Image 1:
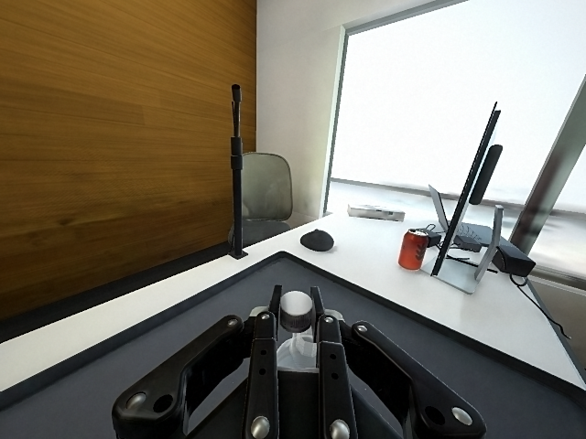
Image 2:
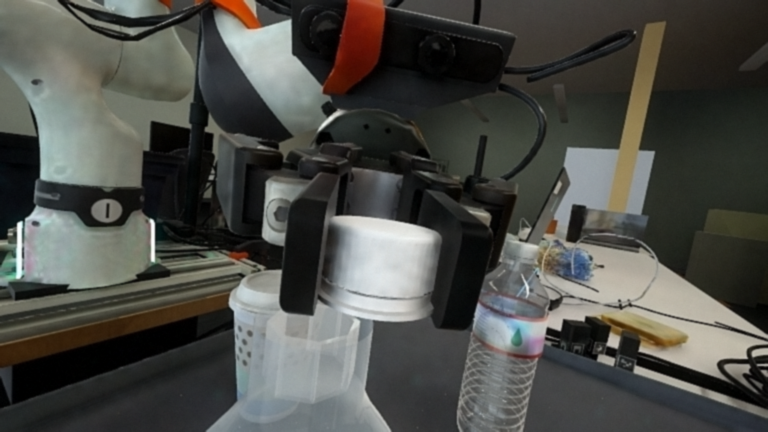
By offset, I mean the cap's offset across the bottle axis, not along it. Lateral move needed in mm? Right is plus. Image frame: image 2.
-12.8 mm
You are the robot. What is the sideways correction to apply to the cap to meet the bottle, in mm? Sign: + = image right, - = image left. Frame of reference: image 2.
-12.8 mm
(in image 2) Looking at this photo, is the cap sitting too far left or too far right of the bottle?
It's sitting too far right.
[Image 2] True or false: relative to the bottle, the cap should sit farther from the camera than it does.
True
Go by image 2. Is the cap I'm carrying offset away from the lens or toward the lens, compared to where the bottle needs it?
It's offset toward the lens.
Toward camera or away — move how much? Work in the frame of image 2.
3.7 mm away from the camera.
